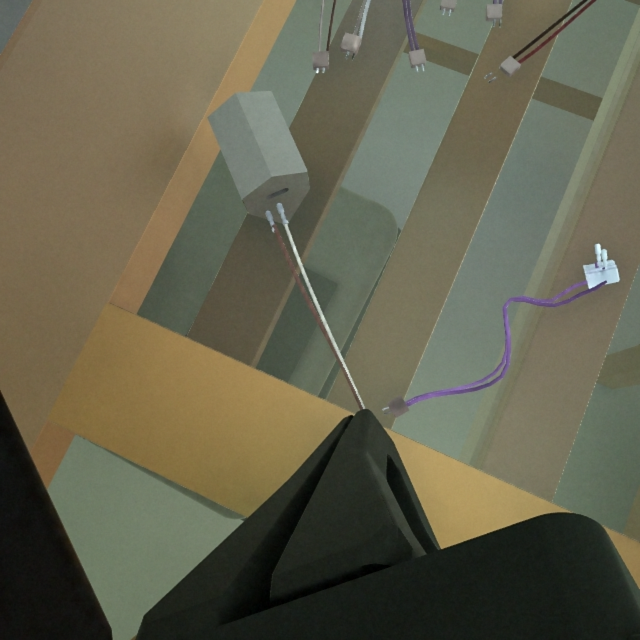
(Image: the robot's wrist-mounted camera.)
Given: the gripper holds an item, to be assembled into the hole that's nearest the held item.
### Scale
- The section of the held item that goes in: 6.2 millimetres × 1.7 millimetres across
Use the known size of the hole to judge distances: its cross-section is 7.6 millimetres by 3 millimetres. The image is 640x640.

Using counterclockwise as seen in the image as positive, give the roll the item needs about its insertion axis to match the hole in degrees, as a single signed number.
-31

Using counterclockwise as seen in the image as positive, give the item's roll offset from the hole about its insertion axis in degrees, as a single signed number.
31

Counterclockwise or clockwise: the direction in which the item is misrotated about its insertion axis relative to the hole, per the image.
counterclockwise

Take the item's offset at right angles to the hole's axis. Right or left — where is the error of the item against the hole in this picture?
Left

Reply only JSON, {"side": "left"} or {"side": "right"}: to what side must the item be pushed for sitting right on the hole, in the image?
{"side": "right"}

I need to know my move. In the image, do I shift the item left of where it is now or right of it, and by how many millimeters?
Right of it, 3.0 mm

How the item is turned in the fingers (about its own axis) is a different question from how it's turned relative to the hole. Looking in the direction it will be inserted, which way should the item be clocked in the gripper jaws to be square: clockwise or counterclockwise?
Clockwise

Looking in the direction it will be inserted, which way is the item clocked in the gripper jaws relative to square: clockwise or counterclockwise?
Counterclockwise

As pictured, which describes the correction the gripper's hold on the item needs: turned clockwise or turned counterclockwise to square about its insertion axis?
It needs to be turned clockwise.

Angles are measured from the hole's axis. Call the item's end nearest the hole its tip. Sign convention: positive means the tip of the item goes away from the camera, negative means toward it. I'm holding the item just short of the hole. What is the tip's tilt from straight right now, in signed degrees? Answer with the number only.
6

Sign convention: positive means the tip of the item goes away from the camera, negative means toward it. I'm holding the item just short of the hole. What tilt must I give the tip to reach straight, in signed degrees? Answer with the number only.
-6

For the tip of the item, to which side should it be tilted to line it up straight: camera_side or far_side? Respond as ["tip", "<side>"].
["tip", "camera_side"]
